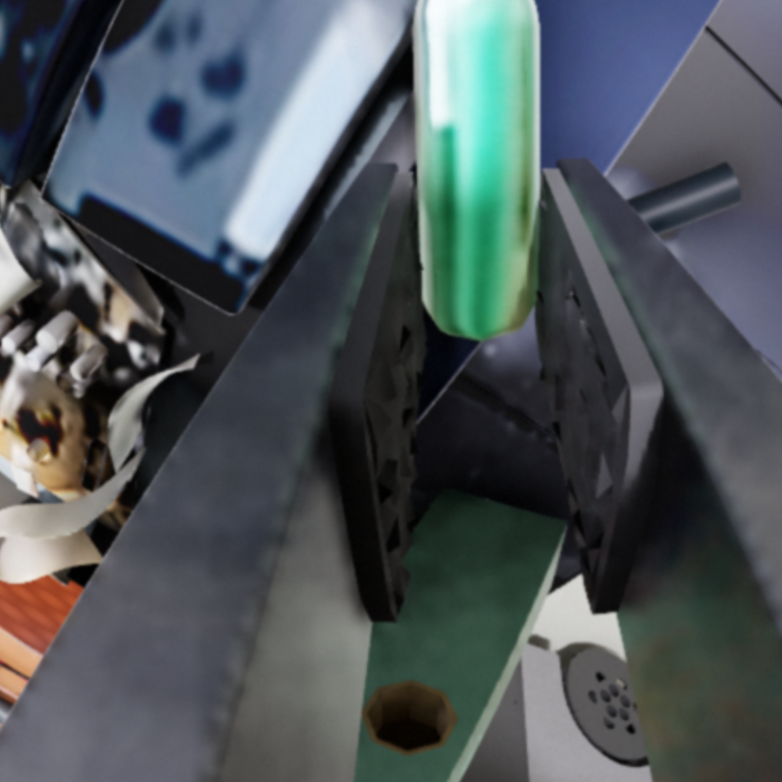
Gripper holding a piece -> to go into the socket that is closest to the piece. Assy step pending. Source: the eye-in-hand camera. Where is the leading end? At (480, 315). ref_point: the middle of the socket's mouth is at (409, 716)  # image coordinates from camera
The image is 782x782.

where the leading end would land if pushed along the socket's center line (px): (435, 719)
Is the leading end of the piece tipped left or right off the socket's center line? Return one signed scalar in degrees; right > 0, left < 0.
5
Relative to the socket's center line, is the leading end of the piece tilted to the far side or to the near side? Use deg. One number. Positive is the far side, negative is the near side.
5
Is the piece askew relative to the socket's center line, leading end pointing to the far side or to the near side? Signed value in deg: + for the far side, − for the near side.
5
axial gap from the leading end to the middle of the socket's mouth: 113 mm
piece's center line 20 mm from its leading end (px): (478, 164)
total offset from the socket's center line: 6 mm
